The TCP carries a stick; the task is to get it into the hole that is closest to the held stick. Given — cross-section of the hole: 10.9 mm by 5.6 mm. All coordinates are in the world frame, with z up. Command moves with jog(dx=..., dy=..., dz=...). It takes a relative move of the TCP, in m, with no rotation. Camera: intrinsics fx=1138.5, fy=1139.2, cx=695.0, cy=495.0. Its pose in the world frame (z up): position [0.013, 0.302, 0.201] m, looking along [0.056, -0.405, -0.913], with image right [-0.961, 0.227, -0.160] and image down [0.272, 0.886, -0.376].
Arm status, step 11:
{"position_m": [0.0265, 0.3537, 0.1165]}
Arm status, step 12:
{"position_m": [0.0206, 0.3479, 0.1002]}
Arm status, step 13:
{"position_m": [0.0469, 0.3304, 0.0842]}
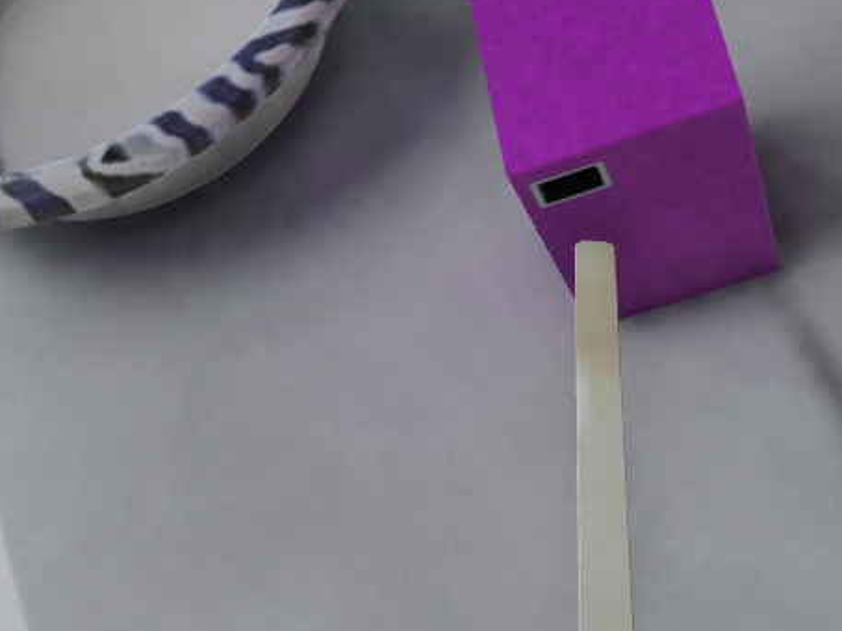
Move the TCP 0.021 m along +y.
jog(dx=0.0000, dy=0.0210, dz=0.0000)
